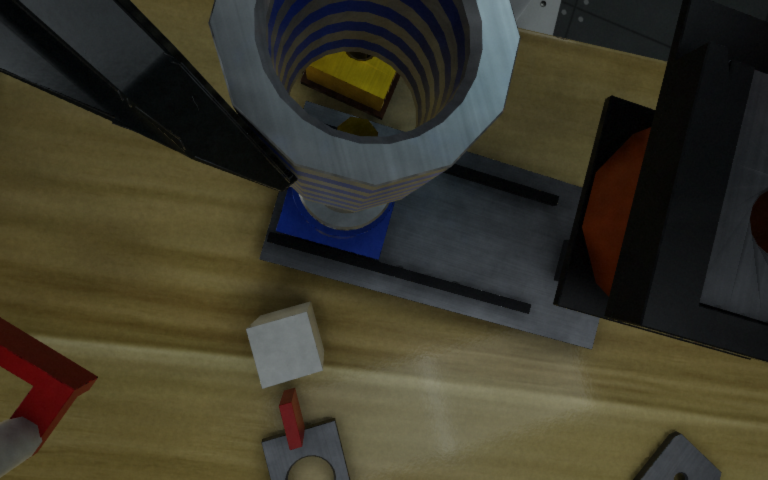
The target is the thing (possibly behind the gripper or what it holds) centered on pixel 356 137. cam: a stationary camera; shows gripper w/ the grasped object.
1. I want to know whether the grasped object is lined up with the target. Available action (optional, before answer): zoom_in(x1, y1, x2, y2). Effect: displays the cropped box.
zoom_in(200, 0, 540, 340)
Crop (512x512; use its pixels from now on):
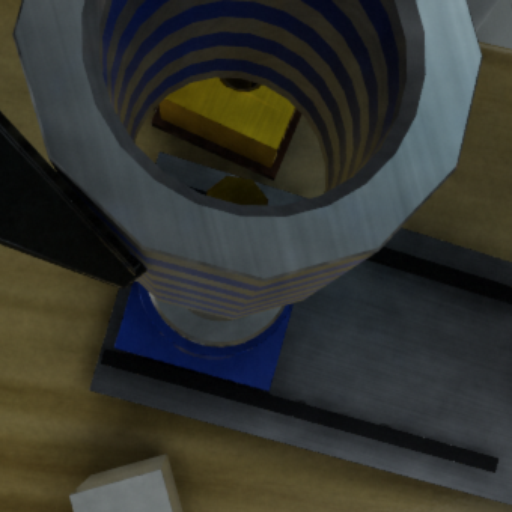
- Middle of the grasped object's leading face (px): (229, 176)
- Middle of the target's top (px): (236, 207)
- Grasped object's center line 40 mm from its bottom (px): (255, 63)
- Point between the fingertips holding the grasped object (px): (273, 132)
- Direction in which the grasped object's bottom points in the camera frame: [-0.14, 0.03, 0.99]
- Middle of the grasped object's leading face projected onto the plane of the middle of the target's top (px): (226, 196)

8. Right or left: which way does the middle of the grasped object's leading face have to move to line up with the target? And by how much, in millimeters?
Right, 1.8 mm

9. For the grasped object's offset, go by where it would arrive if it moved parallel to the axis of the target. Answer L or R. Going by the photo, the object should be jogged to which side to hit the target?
R

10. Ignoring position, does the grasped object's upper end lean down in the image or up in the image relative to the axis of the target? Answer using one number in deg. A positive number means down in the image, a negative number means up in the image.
0

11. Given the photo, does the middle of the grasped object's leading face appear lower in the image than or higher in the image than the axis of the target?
Higher

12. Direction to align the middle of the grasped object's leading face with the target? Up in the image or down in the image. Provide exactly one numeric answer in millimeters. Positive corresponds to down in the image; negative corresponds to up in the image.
2.0

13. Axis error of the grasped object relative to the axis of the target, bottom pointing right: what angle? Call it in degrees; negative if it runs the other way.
-1
